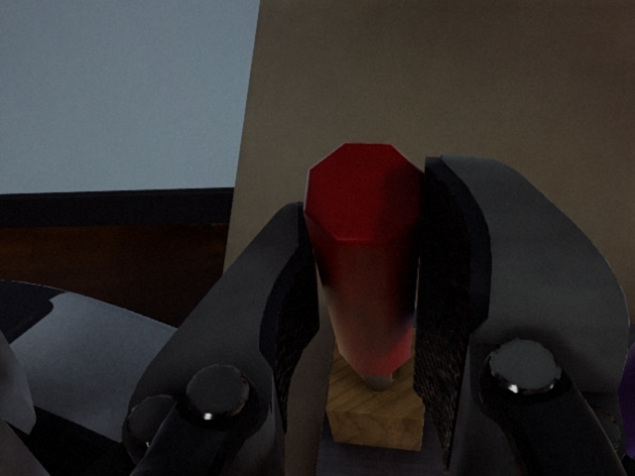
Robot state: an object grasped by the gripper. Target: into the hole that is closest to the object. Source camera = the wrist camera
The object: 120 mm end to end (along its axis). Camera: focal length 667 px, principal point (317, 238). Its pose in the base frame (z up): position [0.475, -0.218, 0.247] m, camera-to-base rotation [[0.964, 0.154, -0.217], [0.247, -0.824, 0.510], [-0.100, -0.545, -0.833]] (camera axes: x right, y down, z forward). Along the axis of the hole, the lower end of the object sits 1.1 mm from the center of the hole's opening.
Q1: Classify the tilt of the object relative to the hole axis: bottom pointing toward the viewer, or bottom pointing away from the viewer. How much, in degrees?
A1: away, 8°

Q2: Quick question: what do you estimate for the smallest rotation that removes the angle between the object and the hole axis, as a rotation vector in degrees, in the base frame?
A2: [-7, -2, 0]

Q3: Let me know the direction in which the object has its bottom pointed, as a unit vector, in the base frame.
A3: [-0.03, 0.13, -0.99]

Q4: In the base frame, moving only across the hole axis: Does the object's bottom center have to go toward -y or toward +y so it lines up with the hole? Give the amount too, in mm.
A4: +y, 3.8 mm

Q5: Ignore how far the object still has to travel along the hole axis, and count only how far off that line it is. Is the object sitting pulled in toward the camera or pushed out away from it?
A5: Pulled in toward the camera, 3.8 mm.

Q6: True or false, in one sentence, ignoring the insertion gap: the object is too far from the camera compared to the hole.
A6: False, it is not too far from the camera.

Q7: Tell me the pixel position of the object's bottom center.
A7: (378, 378)

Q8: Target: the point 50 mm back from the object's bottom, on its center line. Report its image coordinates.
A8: (374, 330)

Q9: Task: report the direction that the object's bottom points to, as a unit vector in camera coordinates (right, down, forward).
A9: [0.10, 0.43, 0.90]

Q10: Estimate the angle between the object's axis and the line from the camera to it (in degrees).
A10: 14°

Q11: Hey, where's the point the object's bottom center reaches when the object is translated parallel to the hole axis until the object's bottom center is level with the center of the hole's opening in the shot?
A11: (378, 380)

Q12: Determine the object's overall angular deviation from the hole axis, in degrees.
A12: 8°

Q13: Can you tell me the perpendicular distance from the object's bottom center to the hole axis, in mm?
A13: 3.8 mm
